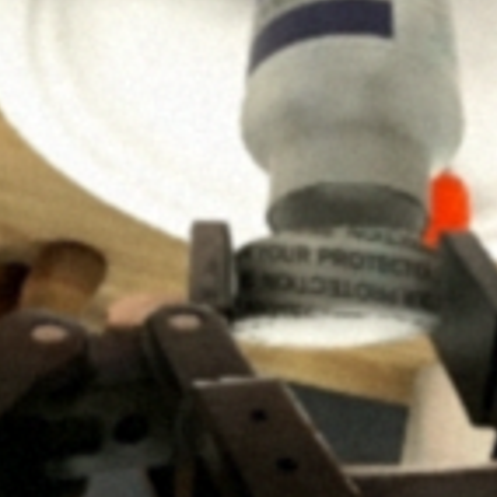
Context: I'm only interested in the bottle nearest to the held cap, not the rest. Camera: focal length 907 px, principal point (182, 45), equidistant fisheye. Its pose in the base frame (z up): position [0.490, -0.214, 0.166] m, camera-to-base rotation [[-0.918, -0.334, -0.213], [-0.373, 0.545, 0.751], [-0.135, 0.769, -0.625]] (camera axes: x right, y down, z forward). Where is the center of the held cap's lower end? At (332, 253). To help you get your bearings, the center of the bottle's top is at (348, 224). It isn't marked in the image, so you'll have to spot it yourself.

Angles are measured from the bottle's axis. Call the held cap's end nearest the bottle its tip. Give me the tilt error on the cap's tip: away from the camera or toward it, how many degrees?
Toward the camera, 12°
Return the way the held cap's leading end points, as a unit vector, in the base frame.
[0.17, -0.15, -0.97]
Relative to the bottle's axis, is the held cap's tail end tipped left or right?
right
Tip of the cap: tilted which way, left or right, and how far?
4° to the left
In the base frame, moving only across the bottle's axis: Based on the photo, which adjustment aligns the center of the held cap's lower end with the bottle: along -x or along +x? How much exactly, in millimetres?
3 mm -x
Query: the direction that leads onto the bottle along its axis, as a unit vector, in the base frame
[0.00, 0.00, -1.00]
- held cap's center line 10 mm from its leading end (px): (333, 305)
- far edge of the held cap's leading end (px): (330, 276)
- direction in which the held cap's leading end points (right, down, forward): [0.03, -0.89, 0.46]
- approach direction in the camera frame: [0.13, -0.77, 0.62]
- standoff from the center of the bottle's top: 7 mm
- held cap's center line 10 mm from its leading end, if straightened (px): (329, 301)
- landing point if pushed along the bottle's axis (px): (333, 222)
